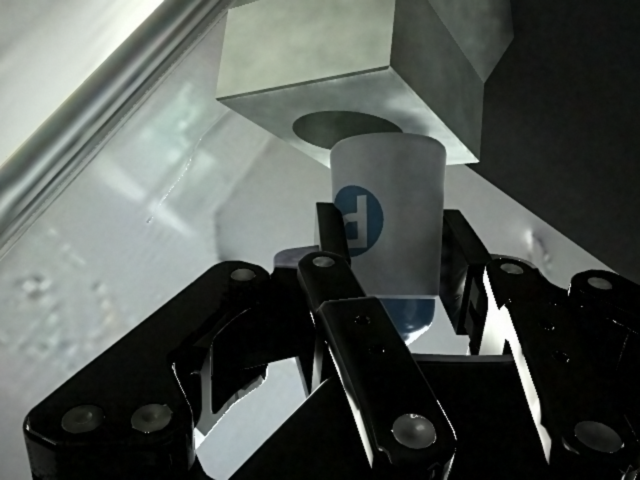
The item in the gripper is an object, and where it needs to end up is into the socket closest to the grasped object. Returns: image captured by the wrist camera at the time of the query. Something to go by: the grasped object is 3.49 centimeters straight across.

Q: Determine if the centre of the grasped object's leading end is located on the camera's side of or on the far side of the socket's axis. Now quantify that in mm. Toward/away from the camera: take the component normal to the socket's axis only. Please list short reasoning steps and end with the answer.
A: Leading end at [387, 145], socket at [347, 133]
Gap along the axis ≈ 5.5 mm
Pushed straight in, it lands at [389, 128]
Its miss has a component of 8.4 px towards the camera
Scale that way ≈ 1.19 px/mm
Offset = 8.4 / 1.19 = 7.1 mm
=> camera's side, 7.1 mm

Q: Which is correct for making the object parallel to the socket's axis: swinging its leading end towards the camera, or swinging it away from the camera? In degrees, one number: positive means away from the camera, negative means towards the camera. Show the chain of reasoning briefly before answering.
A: If it were straight, the object would be seen about 70° from end-on
It's seen about 75° from end-on
Its rear end leans 75 - 70 = 5° away from the camera, so its leading end points towards the camera
=> 5

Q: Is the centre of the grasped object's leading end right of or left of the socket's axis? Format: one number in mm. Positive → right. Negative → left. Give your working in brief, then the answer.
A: Leading end at [387, 145], socket at [347, 133]
Gap along the axis ≈ 5.5 mm
Pushed straight in, it lands at [389, 128]
Its miss has a component of 40.4 px right
Scale that way ≈ 3.22 px/mm
Offset = 40.4 / 3.22 = 12.5 mm
=> 12.5
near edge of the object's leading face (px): [391, 129]
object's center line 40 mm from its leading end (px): [387, 278]
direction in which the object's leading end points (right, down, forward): [0.01, -1.00, 0.09]
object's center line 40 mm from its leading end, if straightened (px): [375, 276]
